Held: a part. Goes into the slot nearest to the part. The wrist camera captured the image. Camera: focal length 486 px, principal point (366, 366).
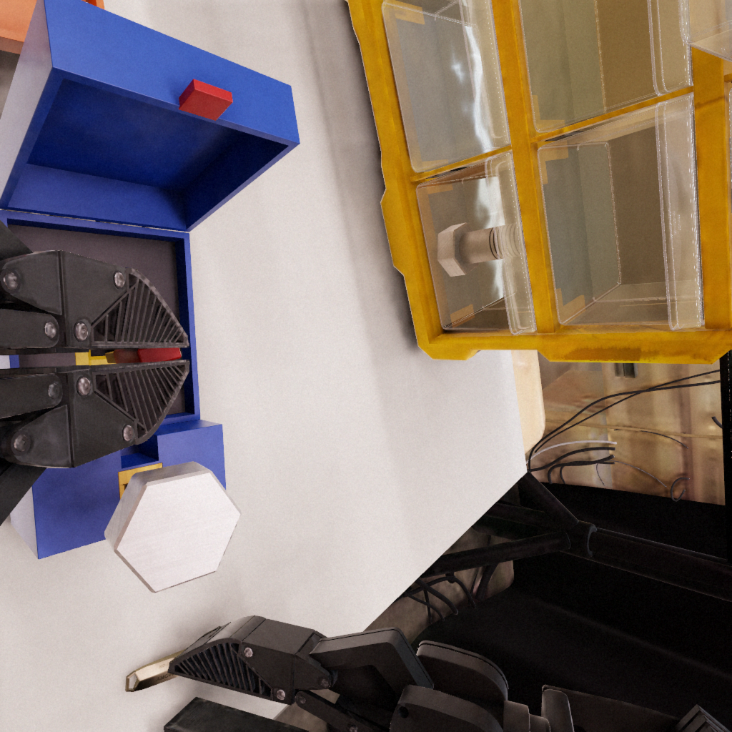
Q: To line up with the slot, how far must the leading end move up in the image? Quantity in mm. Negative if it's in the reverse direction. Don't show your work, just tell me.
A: 2.4
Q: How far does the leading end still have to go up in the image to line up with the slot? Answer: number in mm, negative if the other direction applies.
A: 2.4
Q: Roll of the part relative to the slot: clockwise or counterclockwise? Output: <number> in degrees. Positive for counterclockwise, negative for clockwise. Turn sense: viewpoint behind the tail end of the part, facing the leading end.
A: 12.1
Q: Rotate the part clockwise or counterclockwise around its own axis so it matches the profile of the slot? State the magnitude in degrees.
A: Clockwise, 12.1 degrees
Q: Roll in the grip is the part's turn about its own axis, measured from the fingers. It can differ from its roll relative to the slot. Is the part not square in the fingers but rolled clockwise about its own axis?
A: No
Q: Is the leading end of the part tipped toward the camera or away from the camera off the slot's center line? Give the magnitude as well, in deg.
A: Toward, 0.9 degrees
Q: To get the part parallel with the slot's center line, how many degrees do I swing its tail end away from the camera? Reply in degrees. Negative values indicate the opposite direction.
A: -0.9
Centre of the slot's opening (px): (106, 349)
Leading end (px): (119, 354)
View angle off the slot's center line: 16.9 degrees
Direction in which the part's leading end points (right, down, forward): [-0.72, -0.01, 0.70]
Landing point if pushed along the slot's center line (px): (107, 354)
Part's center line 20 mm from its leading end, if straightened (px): (136, 355)
